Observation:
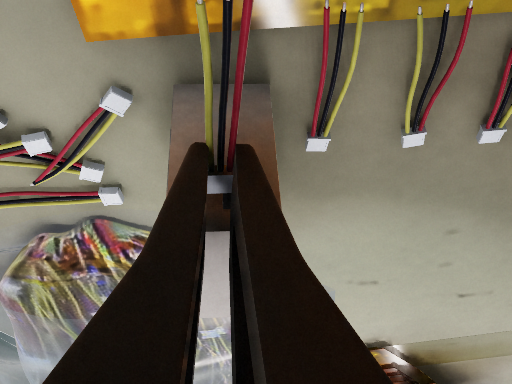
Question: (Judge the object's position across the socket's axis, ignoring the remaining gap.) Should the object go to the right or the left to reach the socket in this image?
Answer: The right
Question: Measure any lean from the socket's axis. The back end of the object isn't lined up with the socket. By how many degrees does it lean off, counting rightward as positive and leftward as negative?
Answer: +4°
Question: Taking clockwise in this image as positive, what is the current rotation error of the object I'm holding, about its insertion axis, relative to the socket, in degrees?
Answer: -4°
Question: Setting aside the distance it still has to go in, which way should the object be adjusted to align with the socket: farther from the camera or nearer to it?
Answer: Farther
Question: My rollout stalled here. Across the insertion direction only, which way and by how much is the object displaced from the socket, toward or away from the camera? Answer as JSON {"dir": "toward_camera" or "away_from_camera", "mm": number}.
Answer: {"dir": "toward_camera", "mm": 1}
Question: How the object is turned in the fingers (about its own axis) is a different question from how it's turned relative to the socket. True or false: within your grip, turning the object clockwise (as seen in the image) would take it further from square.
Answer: False
